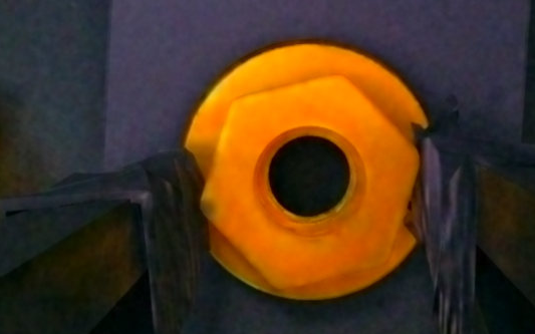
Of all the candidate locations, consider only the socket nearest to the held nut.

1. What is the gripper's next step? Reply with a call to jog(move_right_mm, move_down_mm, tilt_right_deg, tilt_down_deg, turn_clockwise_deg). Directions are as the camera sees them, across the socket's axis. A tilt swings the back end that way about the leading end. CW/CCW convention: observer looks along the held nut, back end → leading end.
jog(-0.1, -0.2, 1, -1, 0)
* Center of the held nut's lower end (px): [309, 172]
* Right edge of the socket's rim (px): [435, 167]
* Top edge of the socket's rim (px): [308, 39]
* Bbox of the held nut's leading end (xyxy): [182, 44, 437, 297]
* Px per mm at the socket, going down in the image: 7.1
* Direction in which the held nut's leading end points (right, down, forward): [0.02, -0.05, 1.00]
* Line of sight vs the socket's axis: 4.8°
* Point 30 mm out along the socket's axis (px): [312, 190]
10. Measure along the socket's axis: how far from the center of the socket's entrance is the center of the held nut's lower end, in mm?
Can't tell exactly from nearly end-on: roughly 0 to 13 mm. A side view would help.
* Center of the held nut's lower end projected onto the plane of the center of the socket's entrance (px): [308, 168]
